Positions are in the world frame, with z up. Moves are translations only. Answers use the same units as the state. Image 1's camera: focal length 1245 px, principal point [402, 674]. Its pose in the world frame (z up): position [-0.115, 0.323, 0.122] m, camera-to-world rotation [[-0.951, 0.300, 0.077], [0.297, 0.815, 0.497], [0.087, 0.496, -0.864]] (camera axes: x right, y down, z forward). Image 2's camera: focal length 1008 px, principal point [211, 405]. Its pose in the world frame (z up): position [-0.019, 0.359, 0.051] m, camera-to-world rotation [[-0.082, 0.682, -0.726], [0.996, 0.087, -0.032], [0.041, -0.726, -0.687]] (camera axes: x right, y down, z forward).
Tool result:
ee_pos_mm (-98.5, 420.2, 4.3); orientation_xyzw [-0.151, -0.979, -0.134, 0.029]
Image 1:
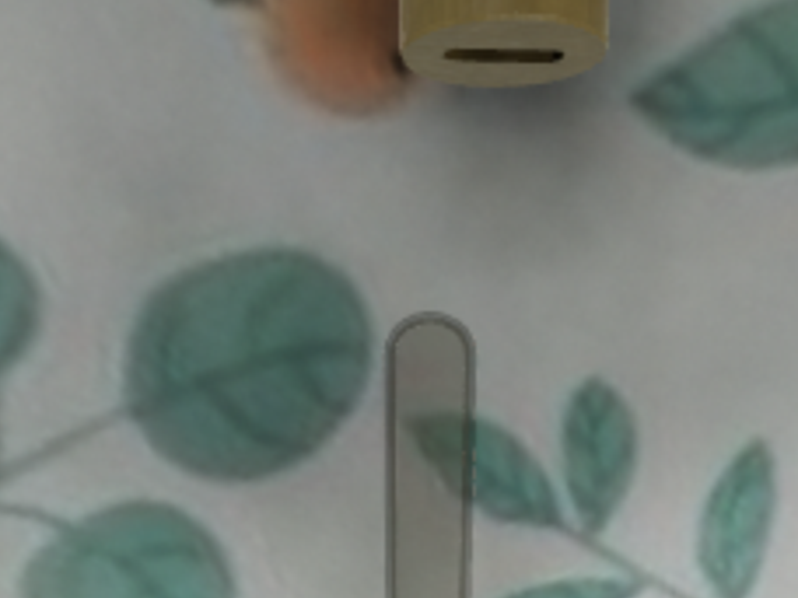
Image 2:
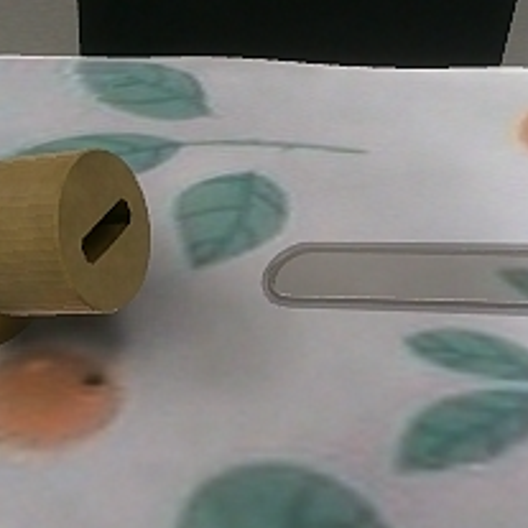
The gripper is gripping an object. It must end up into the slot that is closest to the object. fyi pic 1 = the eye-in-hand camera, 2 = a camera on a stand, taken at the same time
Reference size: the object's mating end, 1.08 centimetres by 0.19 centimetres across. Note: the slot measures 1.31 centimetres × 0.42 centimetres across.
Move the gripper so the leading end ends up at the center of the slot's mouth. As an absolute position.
(-114.2, 398.2, -2.1)

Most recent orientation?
[-0.151, -0.979, -0.134, 0.029]

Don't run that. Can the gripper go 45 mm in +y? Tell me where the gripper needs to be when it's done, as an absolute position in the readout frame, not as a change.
(-98.5, 465.2, 4.3)
